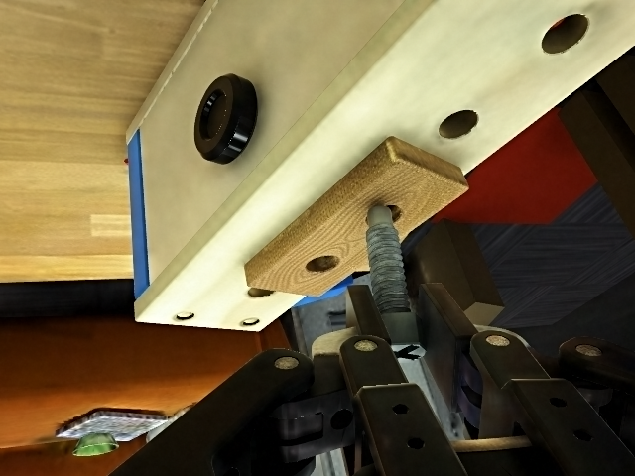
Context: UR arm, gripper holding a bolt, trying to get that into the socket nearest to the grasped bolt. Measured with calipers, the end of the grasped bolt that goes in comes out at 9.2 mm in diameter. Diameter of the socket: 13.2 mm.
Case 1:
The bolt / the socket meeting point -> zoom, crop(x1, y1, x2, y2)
crop(280, 150, 450, 320)
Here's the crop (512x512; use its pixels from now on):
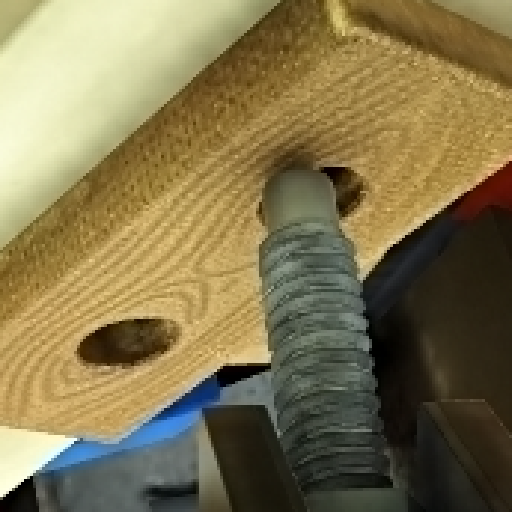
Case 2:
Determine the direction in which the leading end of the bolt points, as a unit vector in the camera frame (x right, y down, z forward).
[-0.05, -0.85, 0.53]
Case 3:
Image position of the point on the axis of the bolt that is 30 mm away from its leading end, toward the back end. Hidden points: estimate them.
(328, 415)
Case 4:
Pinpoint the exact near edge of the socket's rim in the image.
(304, 173)
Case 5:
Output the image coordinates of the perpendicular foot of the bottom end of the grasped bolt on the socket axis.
(319, 219)
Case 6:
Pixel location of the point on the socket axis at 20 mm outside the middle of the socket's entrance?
(360, 340)
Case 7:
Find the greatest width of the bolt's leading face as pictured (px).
73 px
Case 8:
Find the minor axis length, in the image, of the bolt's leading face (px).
40 px
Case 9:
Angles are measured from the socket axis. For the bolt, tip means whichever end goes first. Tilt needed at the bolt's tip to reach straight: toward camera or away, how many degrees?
Toward, 4°
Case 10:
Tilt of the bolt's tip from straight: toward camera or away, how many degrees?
Away, 4°
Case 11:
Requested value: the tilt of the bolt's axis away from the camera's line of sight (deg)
56°
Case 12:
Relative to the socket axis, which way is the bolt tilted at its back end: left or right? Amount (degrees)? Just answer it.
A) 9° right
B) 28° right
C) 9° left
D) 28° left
C
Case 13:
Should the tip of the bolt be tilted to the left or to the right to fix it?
The tip should be tilted to the left.
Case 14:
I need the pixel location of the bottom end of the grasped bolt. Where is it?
(297, 186)
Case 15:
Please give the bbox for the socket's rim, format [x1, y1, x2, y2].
[260, 168, 364, 230]
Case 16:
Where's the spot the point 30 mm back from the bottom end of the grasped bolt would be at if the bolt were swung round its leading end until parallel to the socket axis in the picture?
(372, 412)
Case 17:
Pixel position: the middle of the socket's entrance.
(312, 200)
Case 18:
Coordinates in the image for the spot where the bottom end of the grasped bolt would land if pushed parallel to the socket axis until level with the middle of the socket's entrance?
(290, 166)
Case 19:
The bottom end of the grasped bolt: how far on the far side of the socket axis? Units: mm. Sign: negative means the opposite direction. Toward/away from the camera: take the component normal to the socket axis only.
-9.3
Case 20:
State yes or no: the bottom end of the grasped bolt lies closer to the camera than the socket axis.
yes
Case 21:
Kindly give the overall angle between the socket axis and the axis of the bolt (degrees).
9°
